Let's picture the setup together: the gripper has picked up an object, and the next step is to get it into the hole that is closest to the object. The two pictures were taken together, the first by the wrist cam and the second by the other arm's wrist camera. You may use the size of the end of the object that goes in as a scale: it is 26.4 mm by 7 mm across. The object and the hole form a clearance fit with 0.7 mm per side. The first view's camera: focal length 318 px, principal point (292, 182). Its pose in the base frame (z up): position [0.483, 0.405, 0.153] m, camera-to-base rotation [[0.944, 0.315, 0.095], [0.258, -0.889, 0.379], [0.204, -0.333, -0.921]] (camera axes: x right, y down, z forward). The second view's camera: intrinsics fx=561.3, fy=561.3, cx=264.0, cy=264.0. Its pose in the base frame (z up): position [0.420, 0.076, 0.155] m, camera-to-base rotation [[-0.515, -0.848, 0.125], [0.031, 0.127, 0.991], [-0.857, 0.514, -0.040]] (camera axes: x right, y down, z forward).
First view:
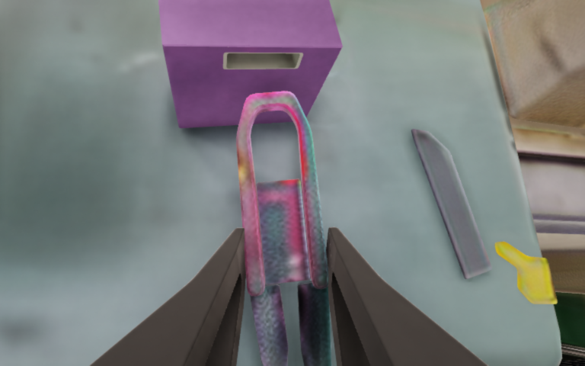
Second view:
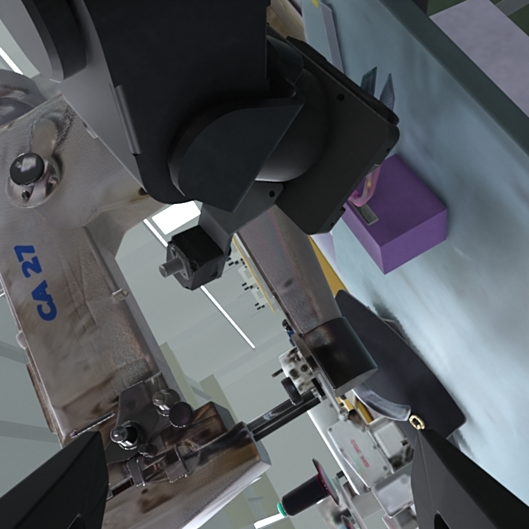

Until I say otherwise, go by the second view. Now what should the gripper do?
Swing the object's tail end 16 deg left and 5 deg towards the camera, pivoting on its leading end. Turn it 13 deg clockwise, as seen from its tail end. Shift the object 4.4 mm right and 3.4 mm away from the camera. Then guide it straight in.
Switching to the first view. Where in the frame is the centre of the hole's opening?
(263, 61)
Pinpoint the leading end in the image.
(270, 94)
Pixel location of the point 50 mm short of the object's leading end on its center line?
(284, 237)
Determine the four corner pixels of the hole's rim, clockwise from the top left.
(227, 53), (300, 53), (295, 68), (226, 68)
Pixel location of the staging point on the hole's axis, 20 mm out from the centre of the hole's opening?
(272, 106)
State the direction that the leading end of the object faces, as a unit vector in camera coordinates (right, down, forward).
[-0.10, -0.99, 0.03]
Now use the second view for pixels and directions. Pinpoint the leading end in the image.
(354, 199)
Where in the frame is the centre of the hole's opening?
(362, 209)
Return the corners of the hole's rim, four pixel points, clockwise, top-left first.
(348, 199), (358, 194), (377, 218), (367, 224)
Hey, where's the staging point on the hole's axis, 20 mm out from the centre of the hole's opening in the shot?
(359, 193)
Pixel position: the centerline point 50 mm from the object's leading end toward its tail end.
(365, 145)
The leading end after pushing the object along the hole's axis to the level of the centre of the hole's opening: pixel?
(357, 214)
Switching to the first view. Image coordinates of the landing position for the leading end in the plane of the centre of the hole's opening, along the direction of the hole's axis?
(261, 51)
